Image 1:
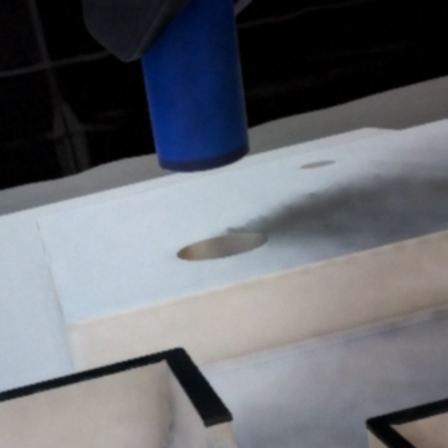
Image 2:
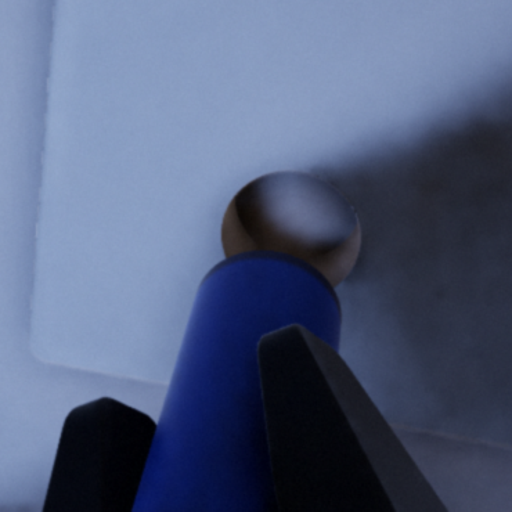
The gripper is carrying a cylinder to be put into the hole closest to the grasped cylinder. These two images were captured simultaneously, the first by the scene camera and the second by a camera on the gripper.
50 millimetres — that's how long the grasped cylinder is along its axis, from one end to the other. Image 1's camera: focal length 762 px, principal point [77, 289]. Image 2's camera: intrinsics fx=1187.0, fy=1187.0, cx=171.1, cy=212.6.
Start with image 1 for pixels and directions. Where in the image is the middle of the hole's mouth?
[221, 245]
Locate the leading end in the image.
[204, 158]
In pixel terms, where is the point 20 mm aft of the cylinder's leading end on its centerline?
[187, 44]
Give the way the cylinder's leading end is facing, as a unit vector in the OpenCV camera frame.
[0.20, 0.90, 0.39]
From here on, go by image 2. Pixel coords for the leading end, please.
[267, 311]
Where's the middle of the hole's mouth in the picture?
[290, 237]
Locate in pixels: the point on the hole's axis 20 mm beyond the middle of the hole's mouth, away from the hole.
[276, 304]
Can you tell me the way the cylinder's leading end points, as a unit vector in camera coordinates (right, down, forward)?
[0.18, -0.47, 0.87]
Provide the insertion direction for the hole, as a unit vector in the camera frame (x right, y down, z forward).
[0.17, -0.34, 0.93]
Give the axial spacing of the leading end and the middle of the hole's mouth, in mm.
17.0 mm
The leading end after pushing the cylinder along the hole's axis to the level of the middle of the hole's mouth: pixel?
[280, 254]
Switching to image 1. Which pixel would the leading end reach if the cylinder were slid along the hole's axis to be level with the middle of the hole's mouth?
[220, 249]
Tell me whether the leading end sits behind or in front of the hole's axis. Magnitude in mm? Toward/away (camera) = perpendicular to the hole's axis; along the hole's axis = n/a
in front, 2.6 mm
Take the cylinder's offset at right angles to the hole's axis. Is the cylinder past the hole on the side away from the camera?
No
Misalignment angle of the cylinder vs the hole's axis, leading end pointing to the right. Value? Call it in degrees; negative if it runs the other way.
-2
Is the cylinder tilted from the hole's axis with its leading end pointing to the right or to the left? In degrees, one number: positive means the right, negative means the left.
-2
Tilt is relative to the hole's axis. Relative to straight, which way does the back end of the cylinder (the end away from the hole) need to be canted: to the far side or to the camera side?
Far side
